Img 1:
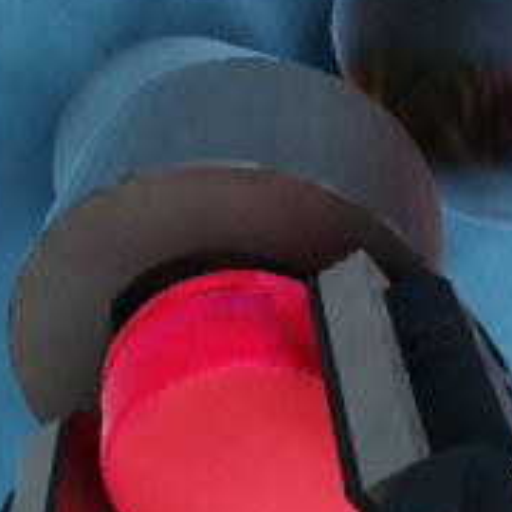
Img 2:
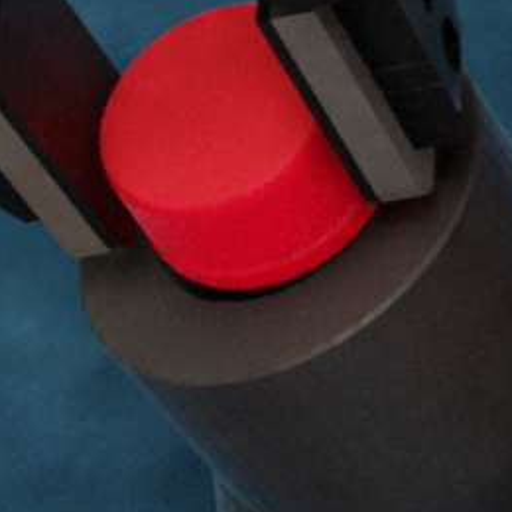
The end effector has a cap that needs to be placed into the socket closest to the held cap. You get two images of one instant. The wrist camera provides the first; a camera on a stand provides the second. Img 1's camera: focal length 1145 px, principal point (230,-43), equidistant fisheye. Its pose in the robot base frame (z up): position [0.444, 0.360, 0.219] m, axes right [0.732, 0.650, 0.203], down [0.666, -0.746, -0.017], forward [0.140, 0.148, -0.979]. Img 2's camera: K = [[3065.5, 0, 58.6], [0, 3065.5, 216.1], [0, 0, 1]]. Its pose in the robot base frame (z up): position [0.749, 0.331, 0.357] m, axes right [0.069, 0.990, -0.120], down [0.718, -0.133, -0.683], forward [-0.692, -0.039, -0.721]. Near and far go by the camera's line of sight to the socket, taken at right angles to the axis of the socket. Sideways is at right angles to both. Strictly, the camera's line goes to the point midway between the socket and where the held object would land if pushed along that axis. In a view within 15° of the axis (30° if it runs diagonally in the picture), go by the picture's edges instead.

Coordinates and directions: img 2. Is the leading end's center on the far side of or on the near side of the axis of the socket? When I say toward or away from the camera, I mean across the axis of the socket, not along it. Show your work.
Img 2: leading end at (268,180), socket at (272,194)
Img 1: leading end at (238,382), socket at (228,366)
Let g be the gap along the axis, d the offset away from img 2's camera, and s the offset to the right in img 2
s ≈ 0.7 mm
In img 2 it looks 1.6 mm out along the axis: 0.76 g + 0.65 d = 1.6
In img 1 it looks 1.5 mm across the axis (right is positive): -0.97 d + 0.25 s = 1.5
Solving: g = 3.3 mm, d = -1.4 mm
=> Near side
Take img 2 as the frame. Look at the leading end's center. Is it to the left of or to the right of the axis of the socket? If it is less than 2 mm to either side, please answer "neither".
neither
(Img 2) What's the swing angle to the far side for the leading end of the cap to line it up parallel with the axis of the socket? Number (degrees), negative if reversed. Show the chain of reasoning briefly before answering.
If it were straight, the cap would be seen about 50° from end-on
It's seen about 42° from end-on
Its rear end leans 50 - 42 = 8° to the near side, so its leading end points to the far side
=> -8
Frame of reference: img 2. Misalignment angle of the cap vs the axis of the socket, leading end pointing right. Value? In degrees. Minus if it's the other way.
-3
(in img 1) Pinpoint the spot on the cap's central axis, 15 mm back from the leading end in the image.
(246,465)
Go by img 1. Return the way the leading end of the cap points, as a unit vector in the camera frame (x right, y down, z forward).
[-0.05, -0.27, 0.96]
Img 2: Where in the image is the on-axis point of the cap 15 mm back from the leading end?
(220,108)
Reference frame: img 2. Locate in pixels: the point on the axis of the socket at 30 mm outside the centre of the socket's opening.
(149,36)
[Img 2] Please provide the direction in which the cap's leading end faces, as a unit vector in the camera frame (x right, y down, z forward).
[0.42, 0.54, 0.73]
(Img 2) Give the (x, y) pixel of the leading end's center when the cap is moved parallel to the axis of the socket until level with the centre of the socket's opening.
(281,197)
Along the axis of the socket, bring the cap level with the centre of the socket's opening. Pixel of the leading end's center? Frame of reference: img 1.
(240,366)
